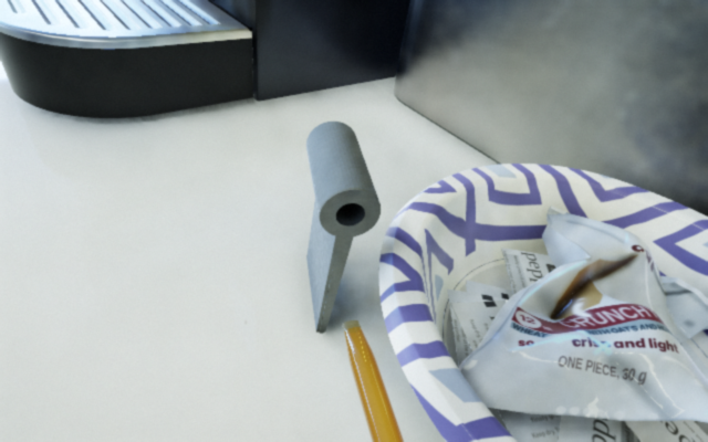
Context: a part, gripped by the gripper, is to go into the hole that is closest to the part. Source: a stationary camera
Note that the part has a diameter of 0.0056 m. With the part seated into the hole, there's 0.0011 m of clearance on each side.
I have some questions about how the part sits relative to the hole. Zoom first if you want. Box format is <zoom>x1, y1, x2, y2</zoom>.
<zoom>150, 72, 520, 442</zoom>
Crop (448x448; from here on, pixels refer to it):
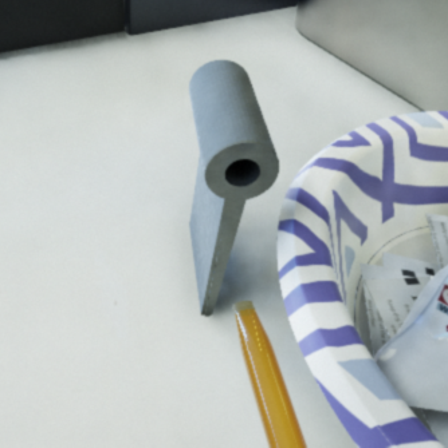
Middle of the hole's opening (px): (242, 173)
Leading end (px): (242, 303)
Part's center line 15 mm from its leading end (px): (265, 377)
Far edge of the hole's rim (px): (245, 186)
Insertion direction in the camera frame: [-0.18, -0.65, 0.74]
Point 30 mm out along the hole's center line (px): (271, 283)
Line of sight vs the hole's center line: 41°
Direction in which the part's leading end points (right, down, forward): [-0.26, -0.65, 0.72]
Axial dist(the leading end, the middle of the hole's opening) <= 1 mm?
No
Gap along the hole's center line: 27.4 mm
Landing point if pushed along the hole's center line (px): (222, 204)
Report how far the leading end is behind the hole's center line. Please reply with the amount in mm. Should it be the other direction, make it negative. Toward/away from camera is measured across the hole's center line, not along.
7.8
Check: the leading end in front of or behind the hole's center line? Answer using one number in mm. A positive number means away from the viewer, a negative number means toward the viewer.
7.8
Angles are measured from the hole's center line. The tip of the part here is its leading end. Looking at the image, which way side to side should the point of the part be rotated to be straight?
Right
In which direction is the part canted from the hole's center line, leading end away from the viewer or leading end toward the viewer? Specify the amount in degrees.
1° toward
